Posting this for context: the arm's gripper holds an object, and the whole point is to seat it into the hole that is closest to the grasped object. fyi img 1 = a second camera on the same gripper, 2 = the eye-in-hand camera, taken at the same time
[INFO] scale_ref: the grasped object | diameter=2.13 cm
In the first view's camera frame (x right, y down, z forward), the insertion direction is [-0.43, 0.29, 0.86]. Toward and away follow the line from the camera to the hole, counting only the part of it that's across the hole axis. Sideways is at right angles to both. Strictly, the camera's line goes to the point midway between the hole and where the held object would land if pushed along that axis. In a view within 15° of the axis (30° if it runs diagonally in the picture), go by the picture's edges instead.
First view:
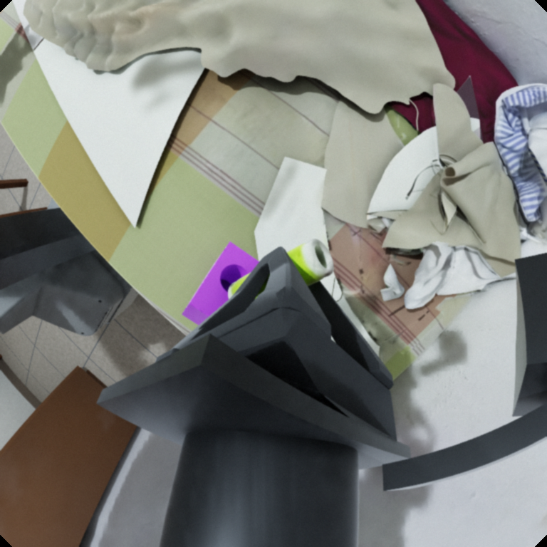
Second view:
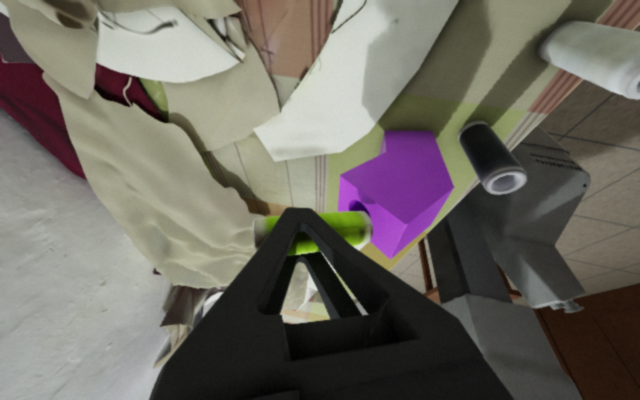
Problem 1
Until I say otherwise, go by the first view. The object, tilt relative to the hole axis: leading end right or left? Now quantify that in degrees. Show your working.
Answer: Leading end at (239, 297)
50 mm back along its center line: (300, 267)
If it were straight, that would be at (272, 275)
The difference has a component of 32.5 px right
At about 1.76 px/mm, that's 32.5 / 1.76 = 18.5 mm
Its back end leans asin(18.5 / 50) = 22° that way, so its leading end points left
Answer: left, 22°
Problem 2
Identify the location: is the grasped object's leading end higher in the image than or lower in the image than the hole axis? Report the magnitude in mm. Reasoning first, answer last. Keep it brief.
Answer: Leading end at (239, 297), hole at (235, 279)
Gap along the axis ≈ 10.6 mm
Pushed straight in, it lands at (234, 300)
Its miss has a component of 21.2 px down in the image
Scale that way ≈ 1.4 px/mm
Offset = 21.2 / 1.4 = 15.1 mm
Answer: lower, 15.1 mm
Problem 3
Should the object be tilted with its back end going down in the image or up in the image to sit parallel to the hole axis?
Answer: down
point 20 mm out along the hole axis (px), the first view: (244, 271)
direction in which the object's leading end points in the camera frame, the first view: [-0.73, 0.37, 0.58]
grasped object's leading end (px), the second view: (363, 227)
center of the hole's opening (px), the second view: (359, 213)
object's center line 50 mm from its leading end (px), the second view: (284, 235)
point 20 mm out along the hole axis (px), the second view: (337, 227)
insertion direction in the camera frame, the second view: [0.80, -0.43, 0.41]
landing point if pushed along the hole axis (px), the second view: (375, 219)
